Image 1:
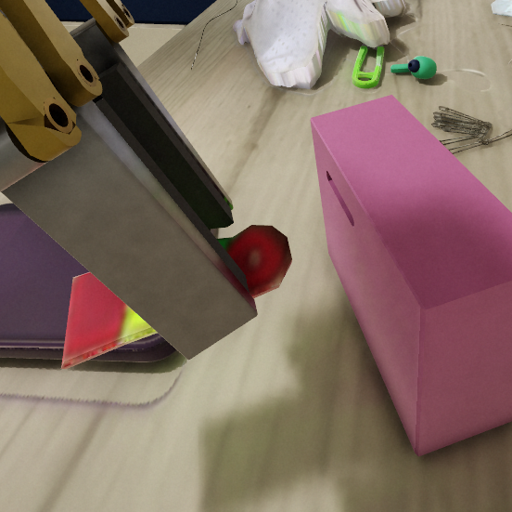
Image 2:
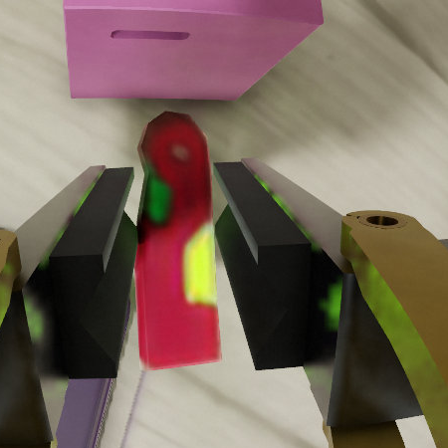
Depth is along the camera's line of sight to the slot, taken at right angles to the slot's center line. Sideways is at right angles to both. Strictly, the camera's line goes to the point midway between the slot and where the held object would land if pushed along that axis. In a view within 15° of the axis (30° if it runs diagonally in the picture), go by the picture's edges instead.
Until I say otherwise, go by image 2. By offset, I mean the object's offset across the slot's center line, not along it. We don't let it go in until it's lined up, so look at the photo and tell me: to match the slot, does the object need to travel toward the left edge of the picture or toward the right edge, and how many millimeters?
Toward the left edge, 5.7 mm
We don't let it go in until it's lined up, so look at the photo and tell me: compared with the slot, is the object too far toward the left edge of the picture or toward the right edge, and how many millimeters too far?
Toward the right edge, 5.7 mm
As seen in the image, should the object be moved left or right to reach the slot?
Left
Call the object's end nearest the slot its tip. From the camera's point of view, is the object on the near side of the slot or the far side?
The far side.
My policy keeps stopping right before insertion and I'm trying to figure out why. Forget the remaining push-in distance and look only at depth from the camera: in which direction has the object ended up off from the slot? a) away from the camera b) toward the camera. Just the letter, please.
a
